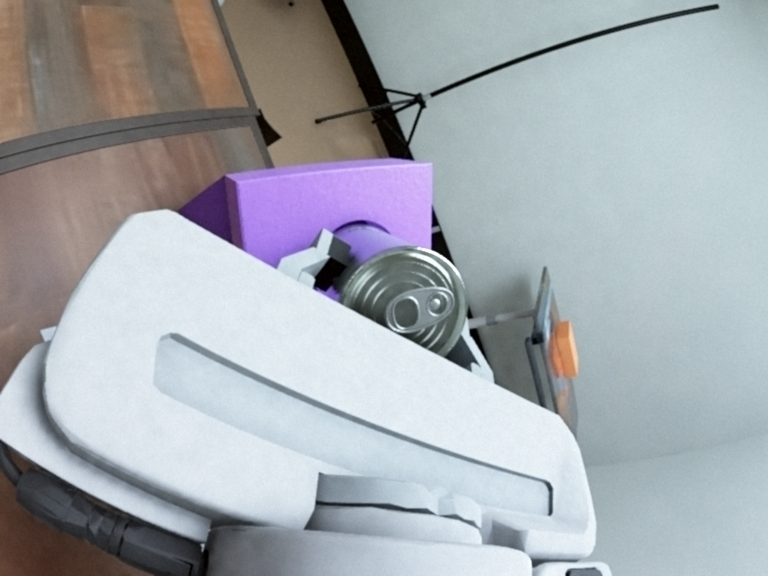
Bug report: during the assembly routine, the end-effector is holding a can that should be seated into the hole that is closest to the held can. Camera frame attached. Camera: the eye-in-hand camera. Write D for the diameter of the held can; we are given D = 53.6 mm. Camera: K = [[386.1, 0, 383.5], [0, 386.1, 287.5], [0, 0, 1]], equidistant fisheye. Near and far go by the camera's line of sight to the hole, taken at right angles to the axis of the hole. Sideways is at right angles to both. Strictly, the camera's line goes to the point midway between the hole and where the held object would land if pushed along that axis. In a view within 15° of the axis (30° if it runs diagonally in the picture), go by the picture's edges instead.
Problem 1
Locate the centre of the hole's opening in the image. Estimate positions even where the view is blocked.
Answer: (357, 266)
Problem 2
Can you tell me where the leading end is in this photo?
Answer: (360, 269)
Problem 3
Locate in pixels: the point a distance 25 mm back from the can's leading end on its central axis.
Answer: (369, 278)
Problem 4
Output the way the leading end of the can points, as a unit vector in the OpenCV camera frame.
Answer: [-0.26, -0.25, 0.93]
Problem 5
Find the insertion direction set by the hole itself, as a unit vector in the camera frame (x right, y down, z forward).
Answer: [-0.50, -0.34, 0.80]
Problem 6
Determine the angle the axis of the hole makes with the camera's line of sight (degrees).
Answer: 32
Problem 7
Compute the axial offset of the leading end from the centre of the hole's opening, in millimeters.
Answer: 7.9
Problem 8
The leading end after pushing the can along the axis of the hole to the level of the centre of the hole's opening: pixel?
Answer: (354, 265)
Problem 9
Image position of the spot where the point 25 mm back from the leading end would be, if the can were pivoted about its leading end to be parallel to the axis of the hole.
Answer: (380, 282)
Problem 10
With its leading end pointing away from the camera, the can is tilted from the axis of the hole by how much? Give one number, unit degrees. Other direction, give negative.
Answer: 16
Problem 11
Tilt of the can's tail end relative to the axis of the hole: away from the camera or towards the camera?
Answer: towards
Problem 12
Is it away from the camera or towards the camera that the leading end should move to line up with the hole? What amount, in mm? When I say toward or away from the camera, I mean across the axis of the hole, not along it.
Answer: 2.6 mm away
